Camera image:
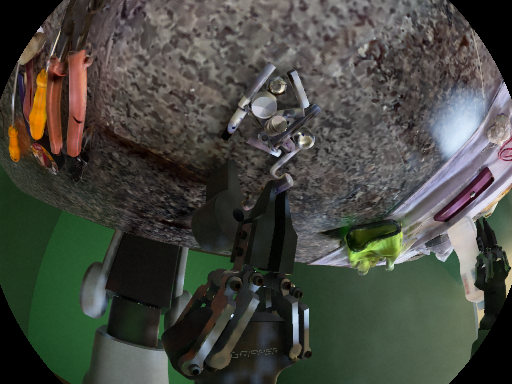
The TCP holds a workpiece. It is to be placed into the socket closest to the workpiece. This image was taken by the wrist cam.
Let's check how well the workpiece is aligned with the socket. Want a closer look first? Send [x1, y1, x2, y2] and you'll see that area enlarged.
[190, 180, 290, 280]
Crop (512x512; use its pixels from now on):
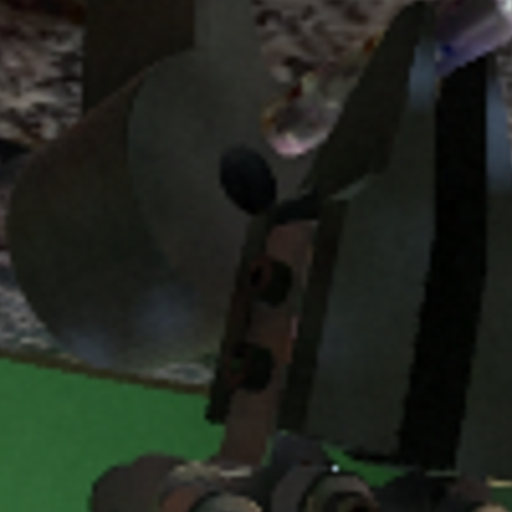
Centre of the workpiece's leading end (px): (278, 127)
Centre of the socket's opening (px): (248, 179)
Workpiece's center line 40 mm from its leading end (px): (482, 11)
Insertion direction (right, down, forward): [-0.70, 0.43, 0.57]
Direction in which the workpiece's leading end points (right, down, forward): [-0.72, 0.43, 0.55]
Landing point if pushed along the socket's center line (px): (246, 146)

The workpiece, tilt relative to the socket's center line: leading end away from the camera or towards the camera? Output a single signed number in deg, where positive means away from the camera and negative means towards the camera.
-1

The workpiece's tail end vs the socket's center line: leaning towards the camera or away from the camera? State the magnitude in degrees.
Away, 1 deg

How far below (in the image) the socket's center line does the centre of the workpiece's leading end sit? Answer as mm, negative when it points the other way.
-4.8

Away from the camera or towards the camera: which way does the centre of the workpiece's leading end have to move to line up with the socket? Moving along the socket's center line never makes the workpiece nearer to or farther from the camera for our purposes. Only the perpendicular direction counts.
Towards
